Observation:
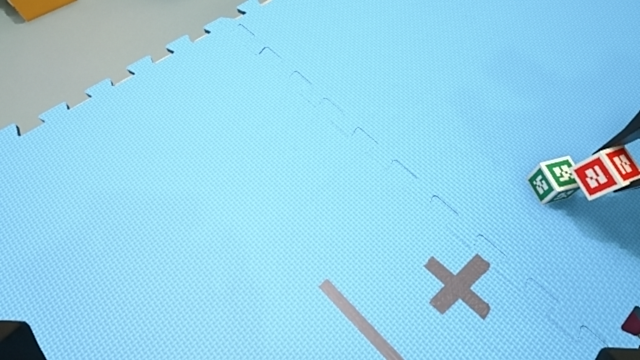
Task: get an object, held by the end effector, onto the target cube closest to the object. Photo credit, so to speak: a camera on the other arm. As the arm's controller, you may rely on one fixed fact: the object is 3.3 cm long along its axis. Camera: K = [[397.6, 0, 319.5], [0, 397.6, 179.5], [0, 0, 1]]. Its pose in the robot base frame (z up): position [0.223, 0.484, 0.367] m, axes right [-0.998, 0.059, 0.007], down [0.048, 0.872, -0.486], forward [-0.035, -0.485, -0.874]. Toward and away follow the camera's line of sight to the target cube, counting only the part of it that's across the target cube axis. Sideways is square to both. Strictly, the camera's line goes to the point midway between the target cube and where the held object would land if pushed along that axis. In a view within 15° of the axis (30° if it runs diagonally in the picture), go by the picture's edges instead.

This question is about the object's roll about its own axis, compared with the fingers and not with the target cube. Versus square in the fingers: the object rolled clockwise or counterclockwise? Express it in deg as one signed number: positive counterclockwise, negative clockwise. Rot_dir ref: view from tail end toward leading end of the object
5
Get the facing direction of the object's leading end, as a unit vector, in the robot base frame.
[0.27, -0.08, -0.96]
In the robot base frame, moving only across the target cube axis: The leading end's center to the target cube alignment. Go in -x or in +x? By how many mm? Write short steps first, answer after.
Move down in the image ≈ -19.7 mm, along [-0.56, 0.83, 0.00]
Move away from the camera ≈ 5.7 mm, along [-0.83, -0.56, 0.00]
x: -19.7 × -0.56 + 5.7 × -0.83 = 6.3 mm
Final answer: +x, 6.3 mm
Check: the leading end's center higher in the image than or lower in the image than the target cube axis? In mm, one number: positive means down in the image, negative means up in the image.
19.7
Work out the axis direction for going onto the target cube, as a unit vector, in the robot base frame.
[0.00, 0.00, -1.00]
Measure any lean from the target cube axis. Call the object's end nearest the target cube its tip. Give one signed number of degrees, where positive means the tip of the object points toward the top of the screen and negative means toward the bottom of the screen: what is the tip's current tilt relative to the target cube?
12
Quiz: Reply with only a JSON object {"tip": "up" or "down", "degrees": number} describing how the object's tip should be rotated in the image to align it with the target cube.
{"tip": "down", "degrees": 12}
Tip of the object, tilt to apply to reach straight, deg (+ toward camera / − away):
-11°
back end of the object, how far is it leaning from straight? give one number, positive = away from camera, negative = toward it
+11°
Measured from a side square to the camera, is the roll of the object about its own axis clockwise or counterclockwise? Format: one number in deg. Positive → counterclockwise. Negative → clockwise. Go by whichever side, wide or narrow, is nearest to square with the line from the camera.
-3
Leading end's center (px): (589,180)
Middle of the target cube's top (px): (563,173)
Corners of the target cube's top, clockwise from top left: (539,162), (569,155), (588,183), (557,191)
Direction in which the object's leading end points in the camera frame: [-0.28, 0.41, 0.87]
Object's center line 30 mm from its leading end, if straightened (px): (611,163)
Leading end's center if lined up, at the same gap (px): (575,162)
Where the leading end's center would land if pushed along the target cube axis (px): (577,190)
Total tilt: 16°
